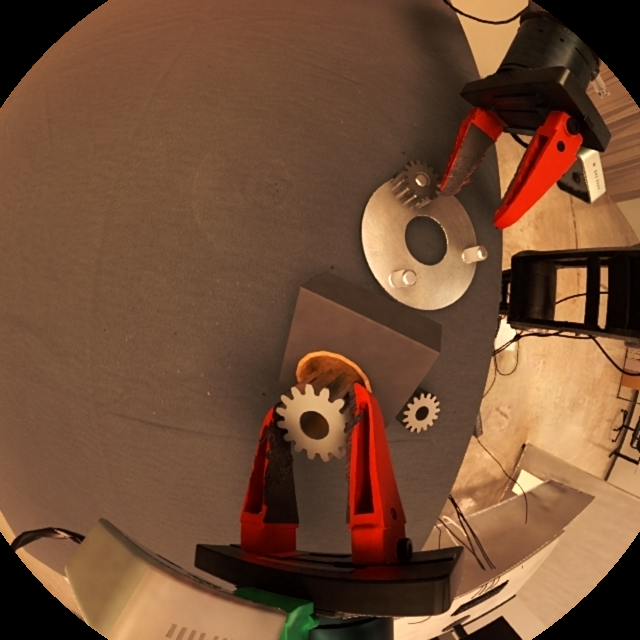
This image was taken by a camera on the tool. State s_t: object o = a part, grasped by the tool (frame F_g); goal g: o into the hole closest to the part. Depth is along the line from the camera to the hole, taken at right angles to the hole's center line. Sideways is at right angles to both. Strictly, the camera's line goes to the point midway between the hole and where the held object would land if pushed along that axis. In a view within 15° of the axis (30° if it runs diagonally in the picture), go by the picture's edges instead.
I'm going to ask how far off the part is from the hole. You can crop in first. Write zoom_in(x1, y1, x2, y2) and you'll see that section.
zoom_in(270, 330, 420, 480)
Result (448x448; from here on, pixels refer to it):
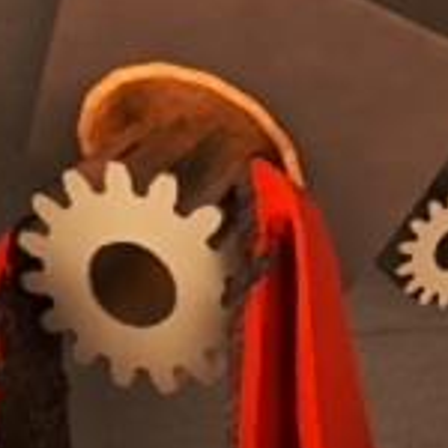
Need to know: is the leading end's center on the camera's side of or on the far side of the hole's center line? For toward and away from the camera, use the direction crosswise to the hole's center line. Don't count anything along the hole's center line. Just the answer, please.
camera's side
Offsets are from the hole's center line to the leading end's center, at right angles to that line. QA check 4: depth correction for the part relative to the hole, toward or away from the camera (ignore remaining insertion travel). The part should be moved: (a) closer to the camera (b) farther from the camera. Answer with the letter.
b
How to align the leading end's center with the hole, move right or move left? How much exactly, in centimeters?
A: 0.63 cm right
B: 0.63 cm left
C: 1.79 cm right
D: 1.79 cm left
B
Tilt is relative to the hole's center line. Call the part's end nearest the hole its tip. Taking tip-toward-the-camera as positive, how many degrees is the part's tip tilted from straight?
-18 degrees
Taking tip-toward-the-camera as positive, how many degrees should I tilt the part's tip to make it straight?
18 degrees
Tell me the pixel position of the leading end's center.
(189, 223)
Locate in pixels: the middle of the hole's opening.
(185, 167)
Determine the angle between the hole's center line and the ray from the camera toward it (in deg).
46°
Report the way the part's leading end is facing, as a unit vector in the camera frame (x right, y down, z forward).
[0.40, -0.10, 0.91]
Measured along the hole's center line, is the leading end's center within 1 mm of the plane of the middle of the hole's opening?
no
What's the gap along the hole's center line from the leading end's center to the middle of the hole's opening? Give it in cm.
1.58 cm
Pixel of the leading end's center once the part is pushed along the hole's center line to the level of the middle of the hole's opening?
(219, 171)
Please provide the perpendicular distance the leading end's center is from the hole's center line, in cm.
0.75 cm
